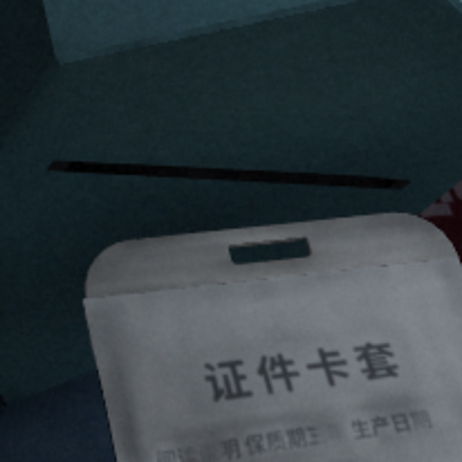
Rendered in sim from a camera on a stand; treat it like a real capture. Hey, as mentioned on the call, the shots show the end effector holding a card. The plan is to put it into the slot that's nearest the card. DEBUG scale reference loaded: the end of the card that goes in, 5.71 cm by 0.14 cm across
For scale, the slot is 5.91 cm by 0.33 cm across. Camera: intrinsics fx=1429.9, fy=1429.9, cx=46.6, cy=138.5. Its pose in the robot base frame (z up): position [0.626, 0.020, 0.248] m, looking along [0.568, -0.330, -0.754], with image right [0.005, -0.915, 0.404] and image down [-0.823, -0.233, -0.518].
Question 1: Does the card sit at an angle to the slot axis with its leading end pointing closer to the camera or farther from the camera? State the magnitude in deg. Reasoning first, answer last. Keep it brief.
Leading end at [260, 226]
30 mm back along its center line: [315, 417]
If it were straight, that would be at [316, 418]
The difference has a component of 1.1 px closer to the camera
At about 2.07 px/mm, that's 1.1 / 2.07 = 0.5 mm
Its tail end leans asin(0.5 / 30) = 1° that way, so its leading end points farther from the camera
Final answer: Farther, 1°

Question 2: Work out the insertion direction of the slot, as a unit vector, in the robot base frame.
[0.98, 0.21, 0.00]

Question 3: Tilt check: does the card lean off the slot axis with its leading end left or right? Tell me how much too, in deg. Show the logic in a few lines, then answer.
Leading end at [260, 226]
30 mm back along its center line: [315, 417]
If it were straight, that would be at [316, 418]
The difference has a component of 0.7 px left
At about 7.34 px/mm, that's 0.7 / 7.34 = 0.1 mm
Its tail end leans asin(0.1 / 30) = 0° that way
Final answer: 0°

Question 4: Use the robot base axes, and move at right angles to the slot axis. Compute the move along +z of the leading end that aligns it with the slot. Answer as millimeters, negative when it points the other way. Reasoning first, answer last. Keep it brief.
Move right ≈ -0.7 mm, along [0.16, -0.77, 0.62]
Move farther from the camera ≈ 1.8 mm, along [0.13, -0.61, -0.78]
z: -0.7 × 0.62 + 1.8 × -0.78 = -1.8 mm
Final answer: -1.8

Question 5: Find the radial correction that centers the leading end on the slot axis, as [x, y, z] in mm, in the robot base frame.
[0.1, -0.6, -1.8]

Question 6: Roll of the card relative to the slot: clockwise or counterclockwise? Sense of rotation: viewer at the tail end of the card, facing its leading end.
Counterclockwise

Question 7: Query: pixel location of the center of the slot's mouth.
[240, 175]

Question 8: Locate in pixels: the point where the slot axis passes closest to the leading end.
[257, 231]

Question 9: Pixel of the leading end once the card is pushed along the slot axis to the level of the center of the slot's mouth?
[243, 169]

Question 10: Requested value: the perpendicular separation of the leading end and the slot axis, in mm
1.9 mm

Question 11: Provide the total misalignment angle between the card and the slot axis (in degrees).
1°
